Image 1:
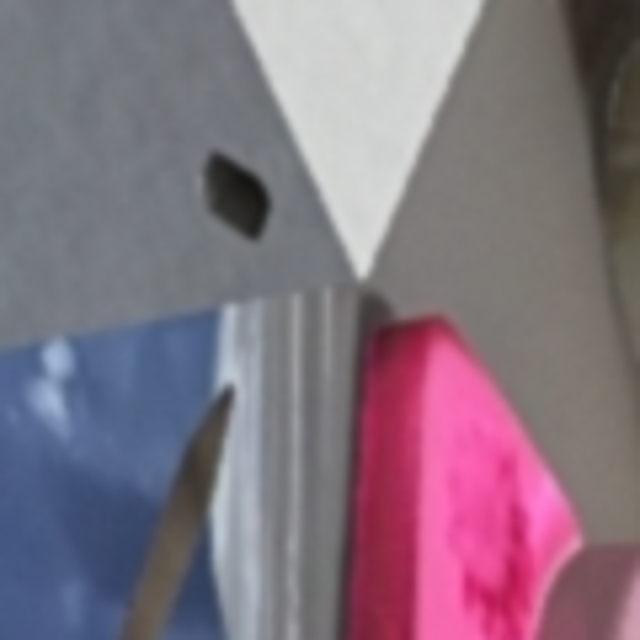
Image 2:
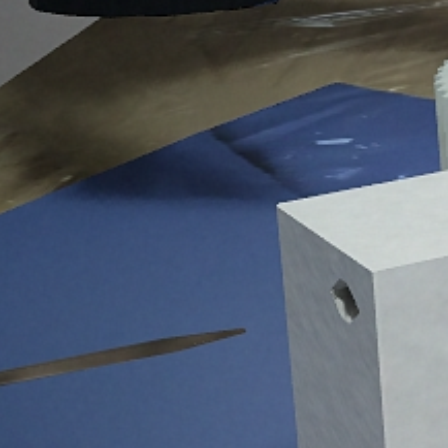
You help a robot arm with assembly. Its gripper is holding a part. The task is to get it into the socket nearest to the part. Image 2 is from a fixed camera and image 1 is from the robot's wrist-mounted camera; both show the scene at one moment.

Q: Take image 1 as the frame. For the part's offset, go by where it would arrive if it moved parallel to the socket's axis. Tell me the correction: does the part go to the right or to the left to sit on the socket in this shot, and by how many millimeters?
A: To the left, 6.3 millimeters

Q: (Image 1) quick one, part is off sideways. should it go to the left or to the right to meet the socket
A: to the left

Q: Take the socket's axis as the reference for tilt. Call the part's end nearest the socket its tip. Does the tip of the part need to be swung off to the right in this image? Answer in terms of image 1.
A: Yes.

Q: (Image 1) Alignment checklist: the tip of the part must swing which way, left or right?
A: right

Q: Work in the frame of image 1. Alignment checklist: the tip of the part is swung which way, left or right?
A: left

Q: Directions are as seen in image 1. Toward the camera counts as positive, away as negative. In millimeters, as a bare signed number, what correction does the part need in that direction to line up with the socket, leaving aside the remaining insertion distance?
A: 3.6

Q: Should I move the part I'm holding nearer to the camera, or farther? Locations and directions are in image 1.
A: I should move it nearer.
